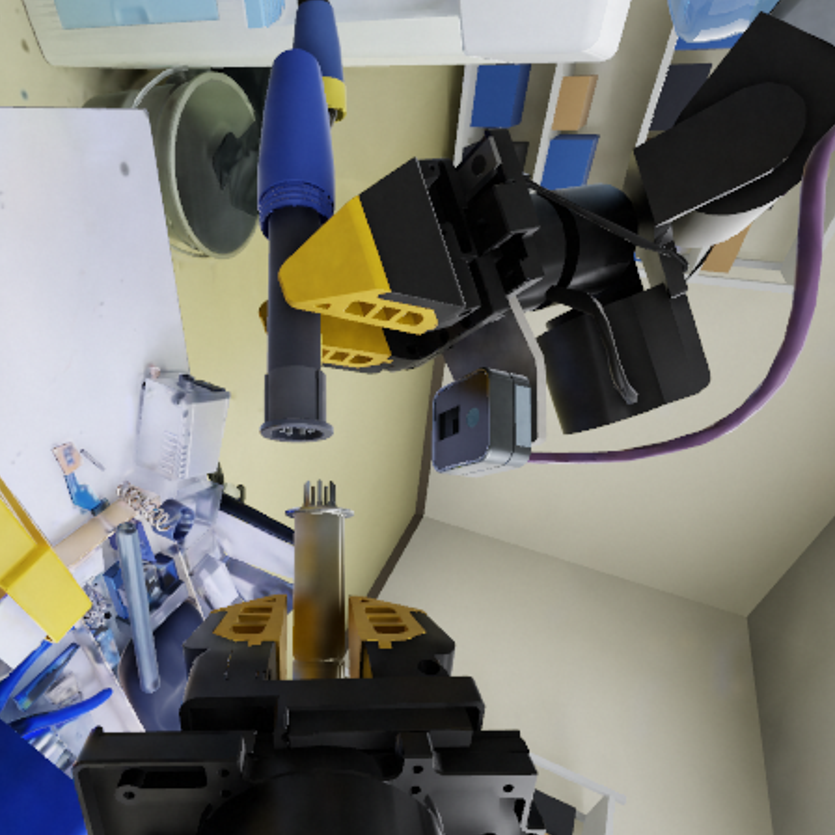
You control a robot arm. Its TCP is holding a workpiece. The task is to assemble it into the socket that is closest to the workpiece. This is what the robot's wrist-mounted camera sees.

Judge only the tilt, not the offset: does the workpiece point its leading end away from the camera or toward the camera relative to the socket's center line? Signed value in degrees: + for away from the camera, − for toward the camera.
4
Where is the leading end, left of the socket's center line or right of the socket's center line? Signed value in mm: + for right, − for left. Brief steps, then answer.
Leading end at (319, 482), socket at (296, 434)
Gap along the axis ≈ 18.5 mm
Pushed straight in, it lands at (319, 440)
Its miss has a component of 22.8 px right
Scale that way ≈ 2.4 px/mm
Offset = 22.8 / 2.4 = 9.5 mm
Final answer: 9.5
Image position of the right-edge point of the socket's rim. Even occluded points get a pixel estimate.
(323, 434)
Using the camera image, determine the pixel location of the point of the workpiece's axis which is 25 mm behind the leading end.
(319, 541)
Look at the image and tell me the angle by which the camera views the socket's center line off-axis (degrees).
76
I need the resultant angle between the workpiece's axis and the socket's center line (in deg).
4
